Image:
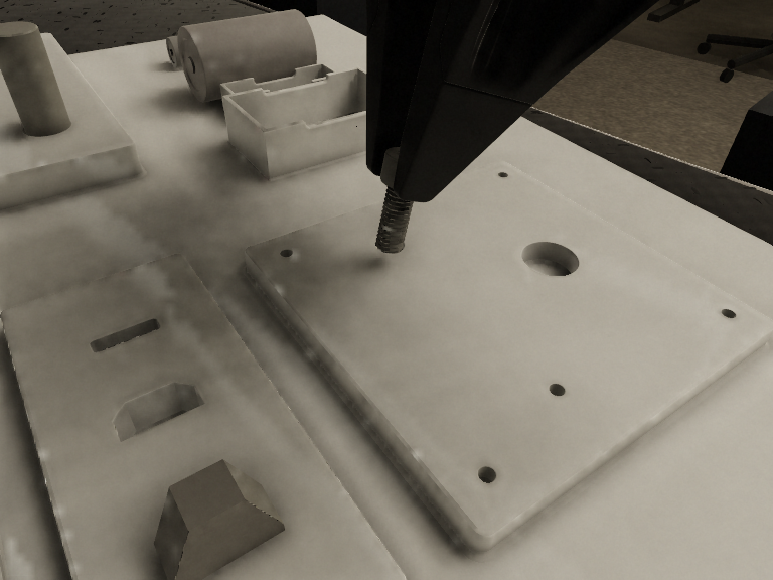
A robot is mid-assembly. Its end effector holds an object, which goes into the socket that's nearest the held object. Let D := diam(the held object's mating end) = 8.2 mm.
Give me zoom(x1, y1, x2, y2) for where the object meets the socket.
zoom(330, 180, 470, 320)
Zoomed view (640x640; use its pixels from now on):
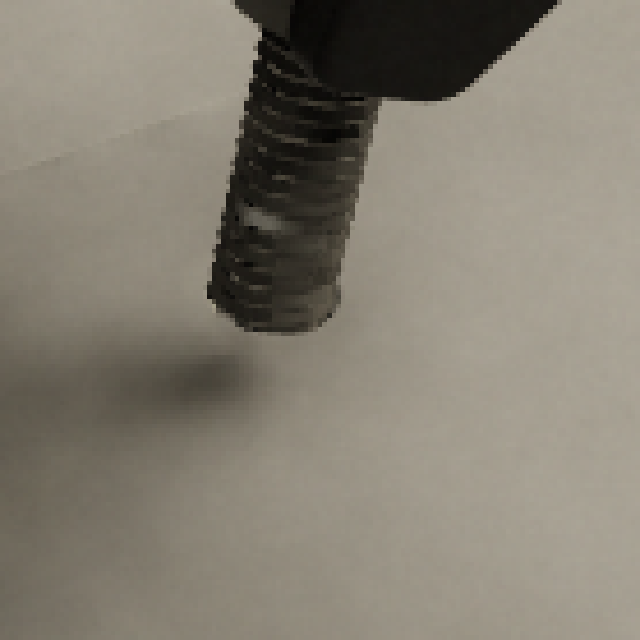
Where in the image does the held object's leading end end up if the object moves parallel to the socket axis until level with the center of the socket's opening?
[265, 371]
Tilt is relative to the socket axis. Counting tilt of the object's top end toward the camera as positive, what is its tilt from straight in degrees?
-8°
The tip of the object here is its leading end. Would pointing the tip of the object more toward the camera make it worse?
Yes
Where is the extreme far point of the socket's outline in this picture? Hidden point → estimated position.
[275, 254]
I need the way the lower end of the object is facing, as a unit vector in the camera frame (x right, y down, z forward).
[-0.19, 0.82, 0.53]
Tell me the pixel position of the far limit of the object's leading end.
[267, 274]
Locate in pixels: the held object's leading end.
[267, 304]
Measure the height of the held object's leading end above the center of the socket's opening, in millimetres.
5 mm
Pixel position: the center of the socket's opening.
[273, 292]
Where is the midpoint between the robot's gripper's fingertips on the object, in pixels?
[327, 40]
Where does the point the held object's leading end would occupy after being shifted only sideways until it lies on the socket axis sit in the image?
[276, 226]
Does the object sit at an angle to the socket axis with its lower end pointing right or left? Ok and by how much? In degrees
Left, 9 deg
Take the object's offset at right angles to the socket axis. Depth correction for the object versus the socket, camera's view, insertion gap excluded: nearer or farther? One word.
farther
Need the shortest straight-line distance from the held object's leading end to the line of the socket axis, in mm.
9 mm
